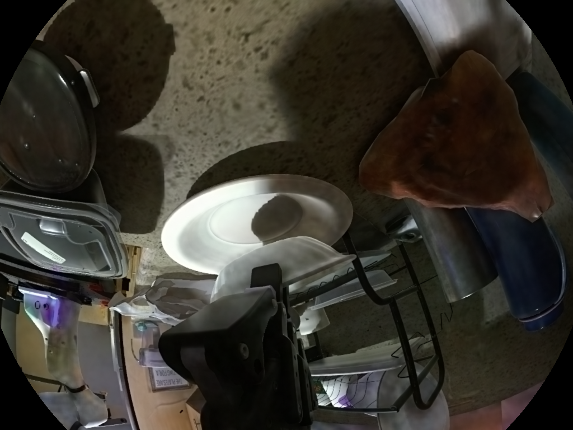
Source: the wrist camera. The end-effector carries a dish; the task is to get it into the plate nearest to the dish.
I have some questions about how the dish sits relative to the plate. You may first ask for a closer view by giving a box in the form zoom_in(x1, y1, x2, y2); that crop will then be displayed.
zoom_in(80, 30, 400, 350)
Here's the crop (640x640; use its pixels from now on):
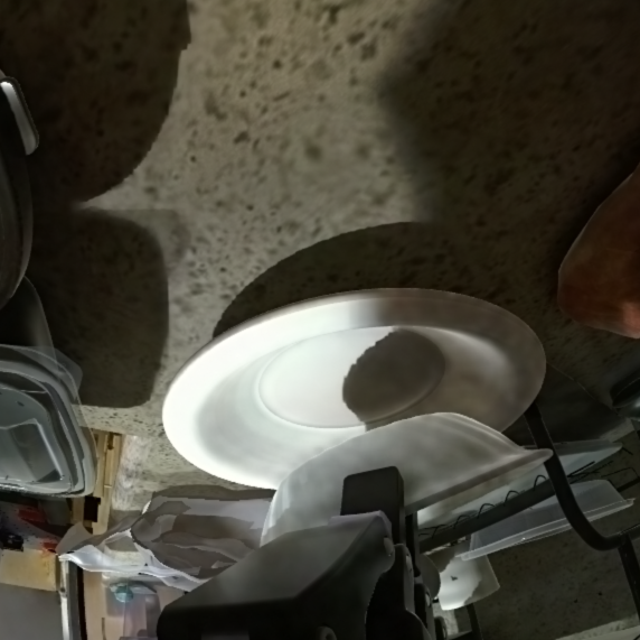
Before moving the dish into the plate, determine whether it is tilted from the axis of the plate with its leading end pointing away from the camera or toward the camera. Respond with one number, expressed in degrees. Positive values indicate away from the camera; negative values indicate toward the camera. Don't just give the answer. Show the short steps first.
Leading end at (371, 455)
10 mm back along its center line: (377, 471)
If it were straight, that would be at (374, 471)
The difference has a component of 0.8 px away from the camera
At about 0.56 px/mm, that's 0.8 / 0.56 = 1.4 mm
Its tail end leans asin(1.4 / 10) = 8° that way, so its leading end points toward the camera
So: -8
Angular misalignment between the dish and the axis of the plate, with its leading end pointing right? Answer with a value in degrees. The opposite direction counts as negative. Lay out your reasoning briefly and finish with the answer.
Leading end at (371, 455)
10 mm back along its center line: (377, 471)
If it were straight, that would be at (374, 471)
The difference has a component of 3.4 px right
At about 1.78 px/mm, that's 3.4 / 1.78 = 1.9 mm
Its tail end leans asin(1.9 / 10) = 11° that way, so its leading end points left
So: -11
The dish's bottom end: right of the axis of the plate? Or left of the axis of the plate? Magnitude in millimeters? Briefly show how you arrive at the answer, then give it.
Leading end at (371, 455), plate at (361, 433)
Gap along the axis ≈ 16.1 mm
Pushed straight in, it lands at (366, 430)
Its miss has a component of 5.0 px right
Scale that way ≈ 1.7 px/mm
Offset = 5.0 / 1.7 = 2.9 mm
So: Right, 2.9 mm
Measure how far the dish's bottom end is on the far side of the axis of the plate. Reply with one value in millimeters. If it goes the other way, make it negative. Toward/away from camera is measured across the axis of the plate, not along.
-3.4
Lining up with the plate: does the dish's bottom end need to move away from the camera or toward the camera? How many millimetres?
Away, 3.4 mm
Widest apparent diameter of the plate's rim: 340 px
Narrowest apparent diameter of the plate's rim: 155 px
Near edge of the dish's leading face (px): (369, 427)
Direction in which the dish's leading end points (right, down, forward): [-0.39, -0.85, 0.36]
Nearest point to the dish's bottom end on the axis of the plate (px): (366, 458)
